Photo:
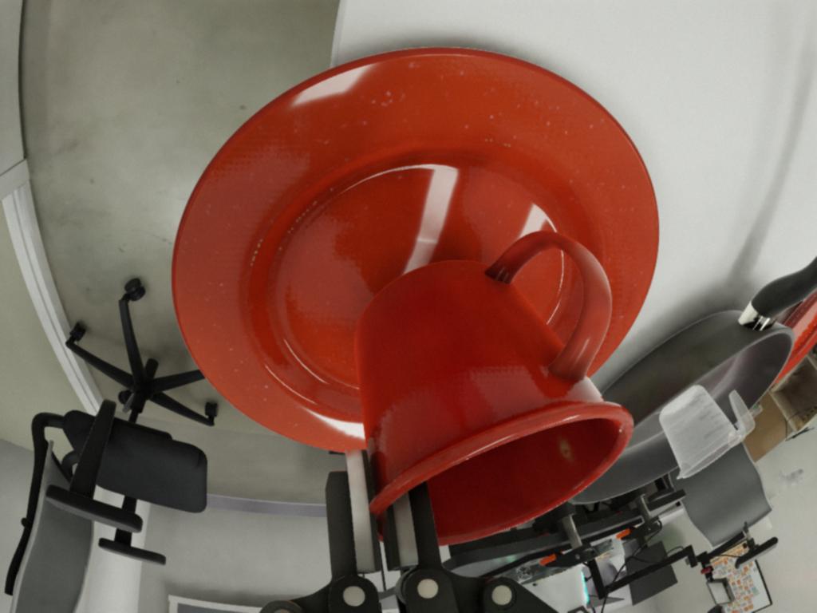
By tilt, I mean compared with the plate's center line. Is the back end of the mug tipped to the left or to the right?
right

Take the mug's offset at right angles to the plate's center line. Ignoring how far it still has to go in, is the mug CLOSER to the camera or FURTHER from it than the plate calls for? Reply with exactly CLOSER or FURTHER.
CLOSER

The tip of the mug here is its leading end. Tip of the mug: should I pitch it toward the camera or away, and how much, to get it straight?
Toward, 2°

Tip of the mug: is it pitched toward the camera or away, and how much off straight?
Away, 2°
